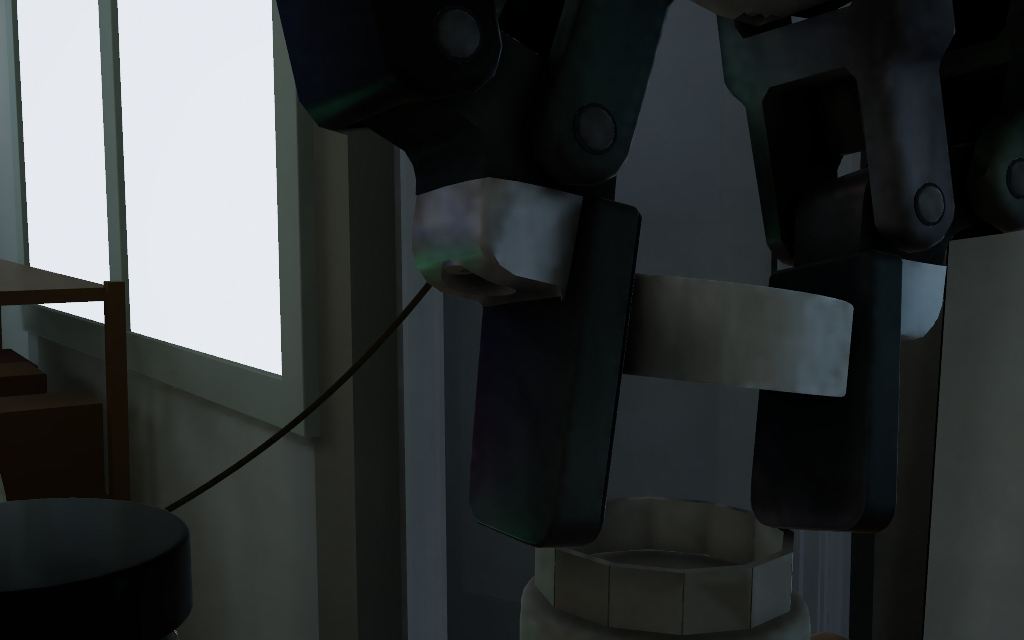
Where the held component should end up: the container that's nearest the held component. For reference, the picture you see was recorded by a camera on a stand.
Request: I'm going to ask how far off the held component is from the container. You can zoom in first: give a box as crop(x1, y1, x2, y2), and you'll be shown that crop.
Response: crop(444, 60, 1024, 640)
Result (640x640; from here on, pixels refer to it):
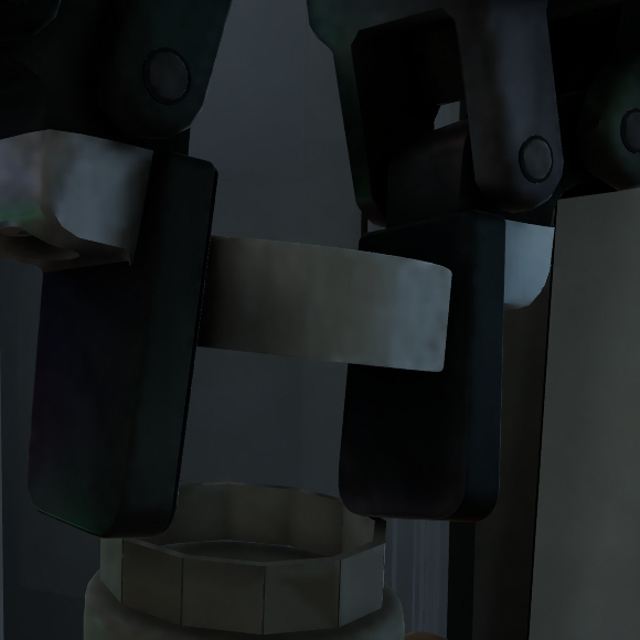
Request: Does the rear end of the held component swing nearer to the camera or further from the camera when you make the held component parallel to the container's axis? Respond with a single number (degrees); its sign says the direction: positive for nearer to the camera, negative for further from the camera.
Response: 9
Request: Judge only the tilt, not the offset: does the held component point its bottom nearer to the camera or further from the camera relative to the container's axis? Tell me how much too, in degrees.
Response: Nearer, 9 degrees
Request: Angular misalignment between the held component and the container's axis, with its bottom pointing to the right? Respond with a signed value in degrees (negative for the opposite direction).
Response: -4
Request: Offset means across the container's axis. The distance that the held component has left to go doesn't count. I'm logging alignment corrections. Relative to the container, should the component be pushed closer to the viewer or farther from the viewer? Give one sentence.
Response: It should be pushed farther from the viewer.
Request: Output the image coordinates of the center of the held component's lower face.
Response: (261, 352)
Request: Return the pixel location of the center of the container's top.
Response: (243, 518)
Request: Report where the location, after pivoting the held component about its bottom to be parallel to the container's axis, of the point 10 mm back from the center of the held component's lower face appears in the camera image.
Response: (263, 268)
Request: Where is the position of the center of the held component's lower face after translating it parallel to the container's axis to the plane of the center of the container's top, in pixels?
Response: (256, 537)
